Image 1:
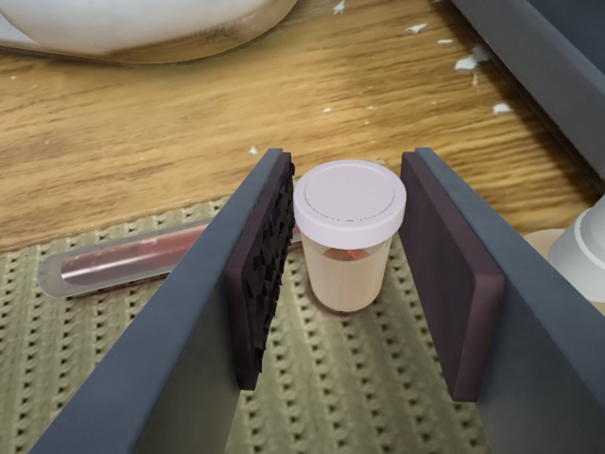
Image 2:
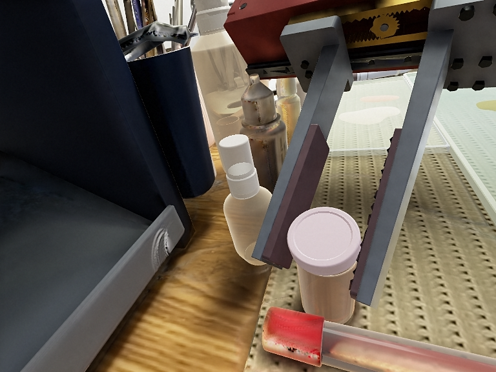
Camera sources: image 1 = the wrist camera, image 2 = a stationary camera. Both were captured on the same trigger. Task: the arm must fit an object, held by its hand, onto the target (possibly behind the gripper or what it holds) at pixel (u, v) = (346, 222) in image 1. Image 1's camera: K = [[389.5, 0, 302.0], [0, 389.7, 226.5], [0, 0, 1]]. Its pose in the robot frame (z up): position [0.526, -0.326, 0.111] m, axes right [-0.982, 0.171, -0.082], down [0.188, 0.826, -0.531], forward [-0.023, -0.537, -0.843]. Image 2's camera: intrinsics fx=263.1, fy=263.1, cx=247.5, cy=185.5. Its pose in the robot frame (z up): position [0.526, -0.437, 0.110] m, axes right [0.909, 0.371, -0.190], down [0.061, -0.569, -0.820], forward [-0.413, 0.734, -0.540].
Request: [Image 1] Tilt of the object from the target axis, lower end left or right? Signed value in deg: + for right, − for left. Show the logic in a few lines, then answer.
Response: Lower end at (348, 210)
10 mm back along its center line: (349, 172)
If it were straight, that would be at (349, 181)
The difference has a component of 0.1 px right
At about 5.1 px/mm, that's 0.1 / 5.1 = 0.0 mm
Its back end leans asin(0.0 / 10) = 0° that way
=> 0

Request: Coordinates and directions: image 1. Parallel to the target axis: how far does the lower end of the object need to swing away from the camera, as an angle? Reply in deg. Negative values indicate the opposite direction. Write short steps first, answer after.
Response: Lower end at (348, 210)
10 mm back along its center line: (349, 172)
If it were straight, that would be at (349, 181)
The difference has a component of 9.6 px away from the camera
At about 3.95 px/mm, that's 9.6 / 3.95 = 2.4 mm
Its back end leans asin(2.4 / 10) = 14° that way, so its lower end points toward the camera
=> 14
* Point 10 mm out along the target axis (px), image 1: (347, 195)
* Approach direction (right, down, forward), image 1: [0.08, 0.53, 0.84]
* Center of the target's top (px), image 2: (325, 252)
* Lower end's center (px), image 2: (324, 243)
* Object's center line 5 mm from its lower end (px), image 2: (322, 235)
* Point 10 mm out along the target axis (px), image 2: (324, 231)
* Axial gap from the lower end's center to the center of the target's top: 4.4 mm
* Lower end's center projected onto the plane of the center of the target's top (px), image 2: (324, 252)
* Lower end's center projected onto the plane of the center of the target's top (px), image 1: (347, 221)
